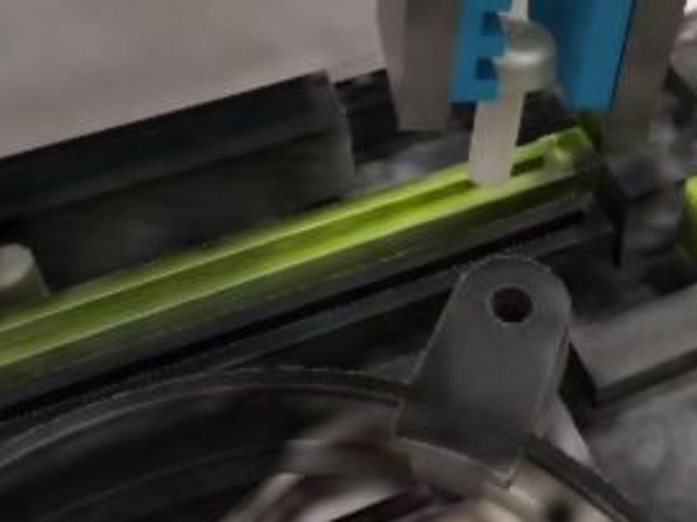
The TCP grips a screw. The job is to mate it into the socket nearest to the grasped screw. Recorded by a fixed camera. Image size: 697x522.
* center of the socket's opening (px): (511, 304)
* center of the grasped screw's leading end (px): (487, 177)
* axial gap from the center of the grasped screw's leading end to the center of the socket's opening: 17 mm
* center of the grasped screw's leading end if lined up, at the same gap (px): (515, 189)
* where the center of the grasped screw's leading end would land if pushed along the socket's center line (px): (486, 292)

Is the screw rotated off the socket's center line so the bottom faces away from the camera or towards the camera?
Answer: towards

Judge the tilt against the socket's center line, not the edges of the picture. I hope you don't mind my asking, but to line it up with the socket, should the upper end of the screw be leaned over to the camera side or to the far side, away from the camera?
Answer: Camera side

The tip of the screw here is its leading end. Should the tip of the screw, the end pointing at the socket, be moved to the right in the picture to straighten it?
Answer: Yes

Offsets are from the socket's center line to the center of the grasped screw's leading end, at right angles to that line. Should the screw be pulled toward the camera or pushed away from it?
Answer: pulled

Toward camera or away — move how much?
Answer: 1 mm toward the camera.
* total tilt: 12°
